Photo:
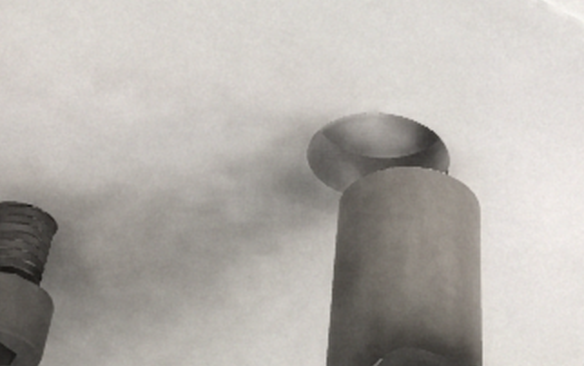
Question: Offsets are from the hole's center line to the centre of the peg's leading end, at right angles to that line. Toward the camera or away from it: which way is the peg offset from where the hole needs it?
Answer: Toward

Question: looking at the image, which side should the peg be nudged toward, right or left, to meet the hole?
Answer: left
